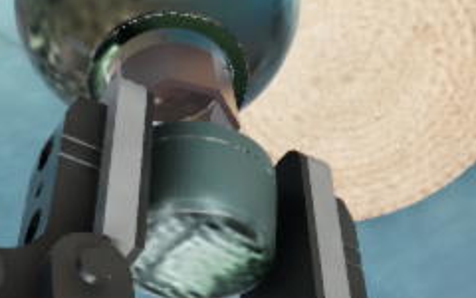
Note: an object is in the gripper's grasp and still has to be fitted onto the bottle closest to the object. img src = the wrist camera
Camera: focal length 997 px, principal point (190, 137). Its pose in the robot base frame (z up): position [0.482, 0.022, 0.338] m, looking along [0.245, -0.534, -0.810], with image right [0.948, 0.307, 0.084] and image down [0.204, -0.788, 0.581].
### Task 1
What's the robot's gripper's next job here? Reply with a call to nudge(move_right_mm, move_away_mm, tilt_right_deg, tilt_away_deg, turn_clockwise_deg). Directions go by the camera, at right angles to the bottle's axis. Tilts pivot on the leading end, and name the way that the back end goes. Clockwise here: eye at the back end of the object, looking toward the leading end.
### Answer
nudge(-2.4, -3.7, 10, -12, 0)
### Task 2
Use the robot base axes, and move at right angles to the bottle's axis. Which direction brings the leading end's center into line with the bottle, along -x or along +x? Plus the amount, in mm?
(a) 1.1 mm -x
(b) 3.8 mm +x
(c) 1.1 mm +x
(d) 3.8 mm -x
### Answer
d
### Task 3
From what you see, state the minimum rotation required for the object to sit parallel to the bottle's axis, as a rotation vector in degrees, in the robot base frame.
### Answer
[-15, 4, 0]
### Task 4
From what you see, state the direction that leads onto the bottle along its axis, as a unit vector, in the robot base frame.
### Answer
[0.00, 0.00, -1.00]
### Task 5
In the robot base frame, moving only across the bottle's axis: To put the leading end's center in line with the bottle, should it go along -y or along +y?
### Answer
+y
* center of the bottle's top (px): (175, 134)
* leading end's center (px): (194, 174)
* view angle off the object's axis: 51°
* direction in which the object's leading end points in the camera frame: [0.06, -0.75, 0.66]
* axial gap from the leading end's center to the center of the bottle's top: 7.6 mm
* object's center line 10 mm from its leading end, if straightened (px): (199, 210)
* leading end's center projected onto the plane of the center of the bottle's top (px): (190, 148)
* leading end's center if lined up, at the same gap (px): (178, 159)
